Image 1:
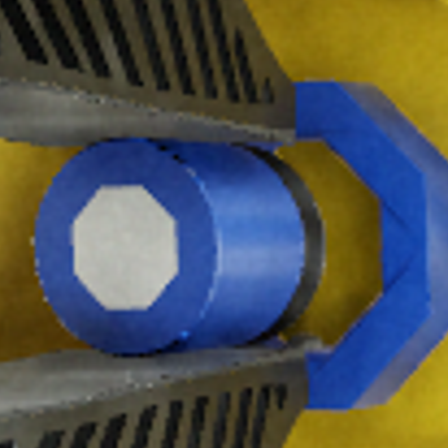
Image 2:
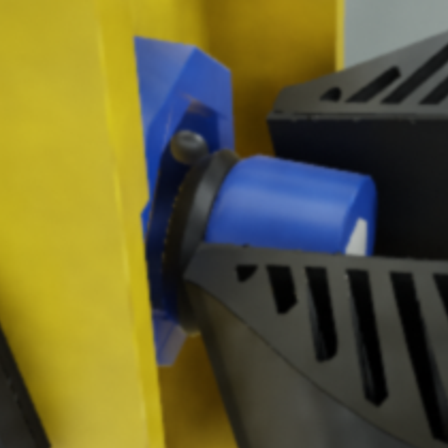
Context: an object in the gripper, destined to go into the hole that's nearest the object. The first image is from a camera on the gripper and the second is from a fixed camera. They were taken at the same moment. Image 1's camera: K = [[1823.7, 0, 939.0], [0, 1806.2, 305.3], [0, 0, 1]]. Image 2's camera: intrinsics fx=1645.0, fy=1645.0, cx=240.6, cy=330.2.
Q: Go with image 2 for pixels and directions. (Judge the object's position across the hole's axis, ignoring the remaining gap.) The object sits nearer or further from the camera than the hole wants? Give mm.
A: Further, 2.1 mm.
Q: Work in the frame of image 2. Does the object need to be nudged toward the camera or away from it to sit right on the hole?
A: Toward it
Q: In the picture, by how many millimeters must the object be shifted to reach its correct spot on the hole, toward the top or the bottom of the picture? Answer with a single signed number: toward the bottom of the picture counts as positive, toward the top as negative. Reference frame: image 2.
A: -2.7 mm
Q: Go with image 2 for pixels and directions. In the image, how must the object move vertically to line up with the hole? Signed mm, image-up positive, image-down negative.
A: +2.7 mm
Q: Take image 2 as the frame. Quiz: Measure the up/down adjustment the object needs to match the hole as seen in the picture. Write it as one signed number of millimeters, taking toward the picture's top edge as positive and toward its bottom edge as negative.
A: +2.7 mm
